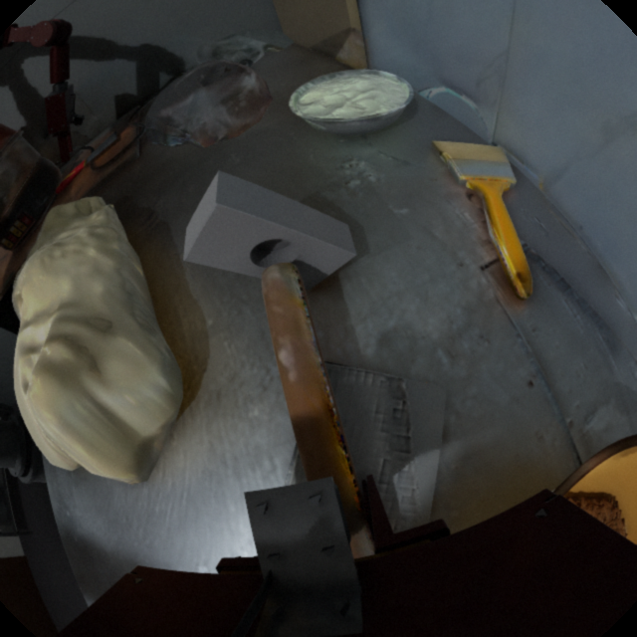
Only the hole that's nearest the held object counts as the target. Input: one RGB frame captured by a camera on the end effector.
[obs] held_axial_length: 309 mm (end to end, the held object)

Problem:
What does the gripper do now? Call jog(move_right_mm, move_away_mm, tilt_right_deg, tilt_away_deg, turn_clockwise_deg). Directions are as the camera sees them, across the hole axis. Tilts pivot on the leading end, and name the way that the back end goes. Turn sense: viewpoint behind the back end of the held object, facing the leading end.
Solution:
jog(-1.8, -9.3, -6, -2, 0)
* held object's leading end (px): (278, 270)
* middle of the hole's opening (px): (274, 254)
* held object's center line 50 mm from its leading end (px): (296, 339)
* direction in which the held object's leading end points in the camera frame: [-0.26, -0.90, 0.34]
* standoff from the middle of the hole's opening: 6.8 mm
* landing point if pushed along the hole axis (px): (278, 262)
